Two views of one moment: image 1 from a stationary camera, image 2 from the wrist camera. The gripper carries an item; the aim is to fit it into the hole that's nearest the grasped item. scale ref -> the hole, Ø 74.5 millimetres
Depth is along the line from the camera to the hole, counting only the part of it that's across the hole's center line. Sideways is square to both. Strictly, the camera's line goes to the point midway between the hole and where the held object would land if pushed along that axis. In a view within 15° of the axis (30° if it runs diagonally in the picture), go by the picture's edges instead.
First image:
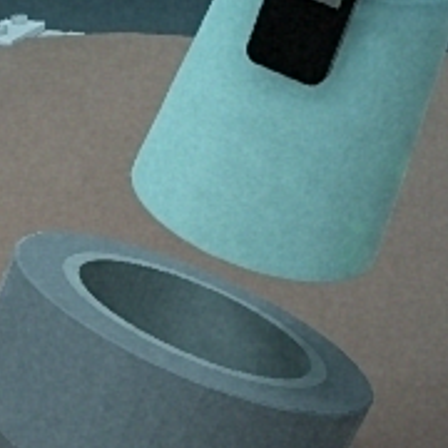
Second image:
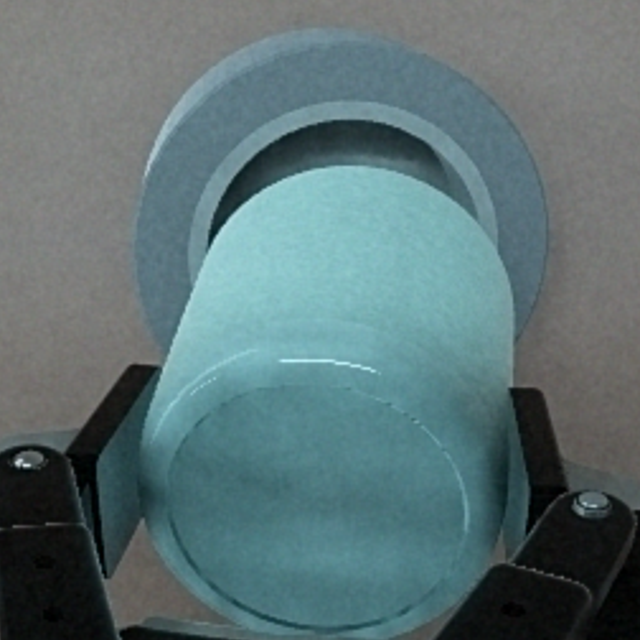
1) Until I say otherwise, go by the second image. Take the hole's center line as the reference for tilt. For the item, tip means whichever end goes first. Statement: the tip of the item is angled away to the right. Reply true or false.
true
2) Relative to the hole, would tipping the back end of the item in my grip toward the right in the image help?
Yes
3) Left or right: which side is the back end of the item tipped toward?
Left
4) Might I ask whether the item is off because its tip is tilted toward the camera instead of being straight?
No
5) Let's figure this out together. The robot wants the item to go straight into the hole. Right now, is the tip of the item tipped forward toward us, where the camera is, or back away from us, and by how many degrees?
Back away from us, 5 degrees.
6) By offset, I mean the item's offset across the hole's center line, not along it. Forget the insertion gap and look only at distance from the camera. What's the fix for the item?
Move it toward the camera.
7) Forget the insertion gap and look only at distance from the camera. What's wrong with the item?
Too far from the camera.
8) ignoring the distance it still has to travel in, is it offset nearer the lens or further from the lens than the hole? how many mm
further from the lens, 1.6 mm
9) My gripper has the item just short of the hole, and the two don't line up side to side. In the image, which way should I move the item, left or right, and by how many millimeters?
Right, 4.7 mm
